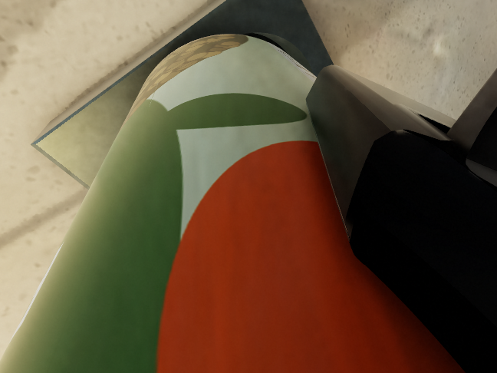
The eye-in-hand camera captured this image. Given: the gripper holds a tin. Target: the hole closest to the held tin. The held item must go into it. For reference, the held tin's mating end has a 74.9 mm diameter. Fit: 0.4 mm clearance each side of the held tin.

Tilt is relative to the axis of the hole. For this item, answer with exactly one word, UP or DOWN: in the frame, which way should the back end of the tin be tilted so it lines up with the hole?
UP
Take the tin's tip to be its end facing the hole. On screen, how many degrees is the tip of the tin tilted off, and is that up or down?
9°, up
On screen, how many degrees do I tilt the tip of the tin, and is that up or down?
9°, down
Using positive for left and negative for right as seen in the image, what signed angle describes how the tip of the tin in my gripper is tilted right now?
-13°
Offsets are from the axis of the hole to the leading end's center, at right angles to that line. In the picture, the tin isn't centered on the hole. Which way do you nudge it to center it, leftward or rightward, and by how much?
Rightward, 20.7 mm
